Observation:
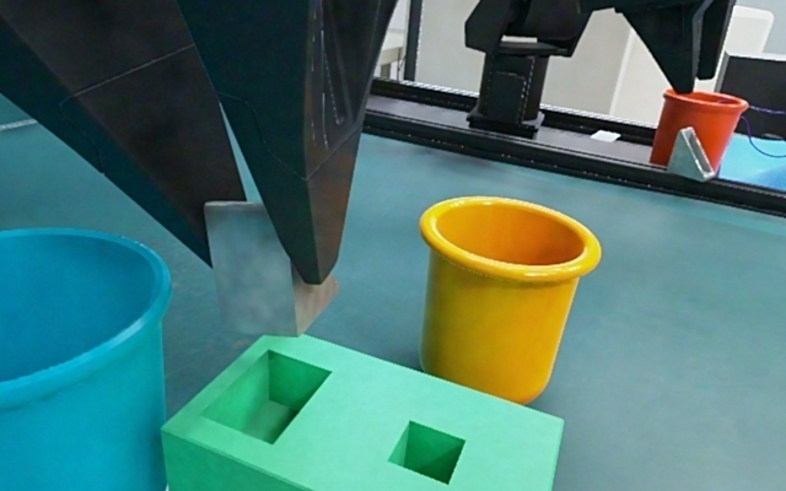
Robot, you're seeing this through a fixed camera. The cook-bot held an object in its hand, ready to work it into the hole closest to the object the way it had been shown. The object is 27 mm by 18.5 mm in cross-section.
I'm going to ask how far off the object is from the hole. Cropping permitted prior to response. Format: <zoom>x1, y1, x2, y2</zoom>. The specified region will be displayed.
<zoom>90, 130, 450, 490</zoom>
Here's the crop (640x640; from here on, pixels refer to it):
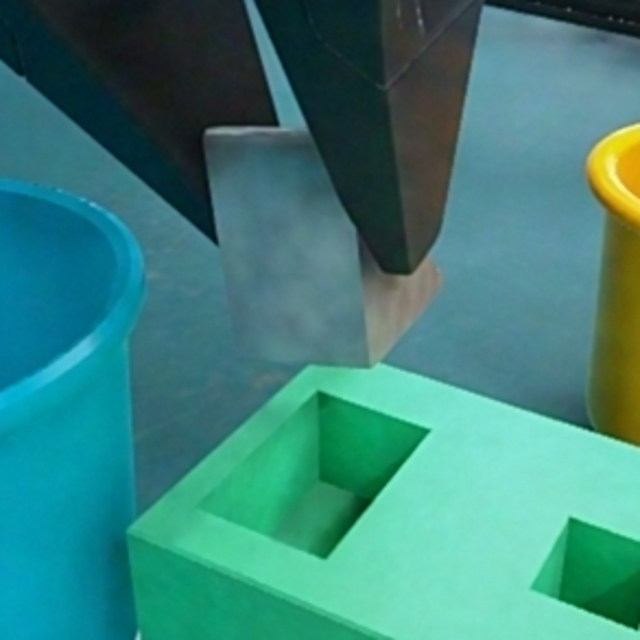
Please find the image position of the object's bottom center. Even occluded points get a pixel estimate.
[347, 321]
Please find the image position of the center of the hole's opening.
[321, 465]
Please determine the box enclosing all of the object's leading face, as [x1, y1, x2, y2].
[236, 281, 442, 371]
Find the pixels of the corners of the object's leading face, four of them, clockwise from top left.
[236, 361], [328, 281], [442, 287], [371, 371]
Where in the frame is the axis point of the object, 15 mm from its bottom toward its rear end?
[335, 219]
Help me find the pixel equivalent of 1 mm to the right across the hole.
7.3
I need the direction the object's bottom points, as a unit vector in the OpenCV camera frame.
[0.05, 0.95, 0.30]
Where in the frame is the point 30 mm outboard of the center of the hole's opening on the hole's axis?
[318, 280]
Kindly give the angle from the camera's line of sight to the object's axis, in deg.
67°
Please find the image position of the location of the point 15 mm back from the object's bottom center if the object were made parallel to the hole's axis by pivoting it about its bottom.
[347, 226]
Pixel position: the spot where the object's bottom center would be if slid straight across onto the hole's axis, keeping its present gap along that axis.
[319, 353]
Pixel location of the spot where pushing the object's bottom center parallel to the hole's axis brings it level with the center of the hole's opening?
[347, 430]
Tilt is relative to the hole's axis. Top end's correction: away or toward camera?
toward
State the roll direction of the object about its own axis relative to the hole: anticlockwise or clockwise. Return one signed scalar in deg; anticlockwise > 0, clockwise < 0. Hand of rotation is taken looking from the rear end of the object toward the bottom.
+8
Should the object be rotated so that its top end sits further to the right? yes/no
yes
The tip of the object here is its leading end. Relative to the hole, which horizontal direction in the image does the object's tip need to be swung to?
Left
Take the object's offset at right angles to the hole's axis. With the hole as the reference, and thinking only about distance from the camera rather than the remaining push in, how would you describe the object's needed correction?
Closer to the camera
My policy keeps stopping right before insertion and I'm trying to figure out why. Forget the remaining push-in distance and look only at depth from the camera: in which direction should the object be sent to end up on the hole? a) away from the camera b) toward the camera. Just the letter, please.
b
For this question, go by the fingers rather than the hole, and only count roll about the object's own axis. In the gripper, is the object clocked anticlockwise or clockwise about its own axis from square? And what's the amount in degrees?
Anticlockwise, 5°
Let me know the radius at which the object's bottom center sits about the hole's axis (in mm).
8.2 mm
